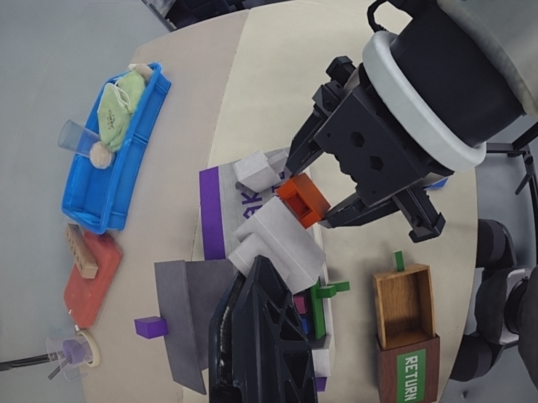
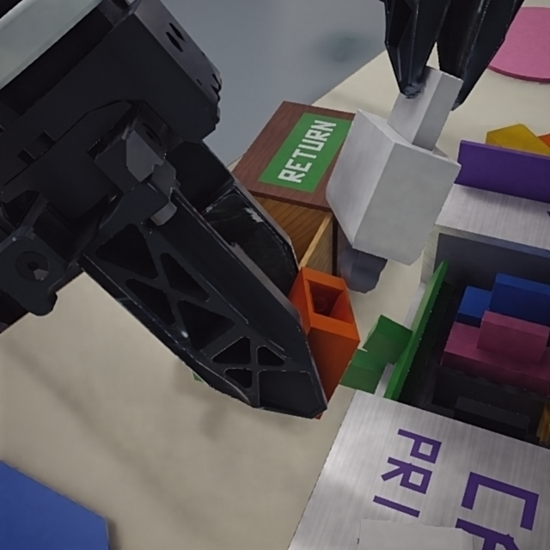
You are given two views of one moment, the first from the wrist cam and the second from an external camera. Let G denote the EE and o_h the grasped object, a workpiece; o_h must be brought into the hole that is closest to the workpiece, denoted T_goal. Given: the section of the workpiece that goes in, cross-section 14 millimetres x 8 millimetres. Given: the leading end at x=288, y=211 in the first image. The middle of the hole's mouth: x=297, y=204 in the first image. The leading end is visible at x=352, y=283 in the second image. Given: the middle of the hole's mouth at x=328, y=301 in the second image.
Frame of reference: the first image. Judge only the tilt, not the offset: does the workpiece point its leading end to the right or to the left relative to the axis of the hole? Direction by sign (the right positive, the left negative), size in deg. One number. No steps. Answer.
-5.1
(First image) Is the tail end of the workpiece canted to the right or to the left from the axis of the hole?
Right
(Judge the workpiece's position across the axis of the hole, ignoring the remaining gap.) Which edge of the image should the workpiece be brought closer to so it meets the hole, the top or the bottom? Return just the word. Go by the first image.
top
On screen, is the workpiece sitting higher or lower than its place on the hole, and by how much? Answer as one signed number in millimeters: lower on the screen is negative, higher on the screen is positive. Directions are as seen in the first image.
-2.5 mm
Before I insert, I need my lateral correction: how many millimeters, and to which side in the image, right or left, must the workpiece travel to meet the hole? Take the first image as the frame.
2.8 mm, right
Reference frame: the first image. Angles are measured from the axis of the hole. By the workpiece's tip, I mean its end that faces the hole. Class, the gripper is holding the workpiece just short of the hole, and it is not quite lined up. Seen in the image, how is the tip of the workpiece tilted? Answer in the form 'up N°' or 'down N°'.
up 4.1°
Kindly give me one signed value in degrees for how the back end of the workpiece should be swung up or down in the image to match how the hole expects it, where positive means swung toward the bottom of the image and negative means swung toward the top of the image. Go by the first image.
-4.1°
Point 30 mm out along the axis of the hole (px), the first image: x=276, y=221
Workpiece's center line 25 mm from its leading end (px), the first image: x=273, y=229
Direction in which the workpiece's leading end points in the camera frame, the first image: [0.39, -0.36, 0.85]
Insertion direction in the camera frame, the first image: [0.47, -0.28, 0.84]
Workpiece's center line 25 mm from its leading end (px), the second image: x=389, y=199
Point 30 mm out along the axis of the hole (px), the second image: x=375, y=207
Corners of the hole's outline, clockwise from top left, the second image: x=309, y=281, x=341, y=292, x=350, y=322, x=314, y=311
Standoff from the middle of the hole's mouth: 7.4 mm
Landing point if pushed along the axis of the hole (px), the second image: x=341, y=305
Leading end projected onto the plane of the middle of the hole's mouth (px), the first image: x=293, y=207
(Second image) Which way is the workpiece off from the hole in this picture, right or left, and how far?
Right, 3.6 mm
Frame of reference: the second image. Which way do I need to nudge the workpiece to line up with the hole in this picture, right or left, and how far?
Left, 3.6 mm
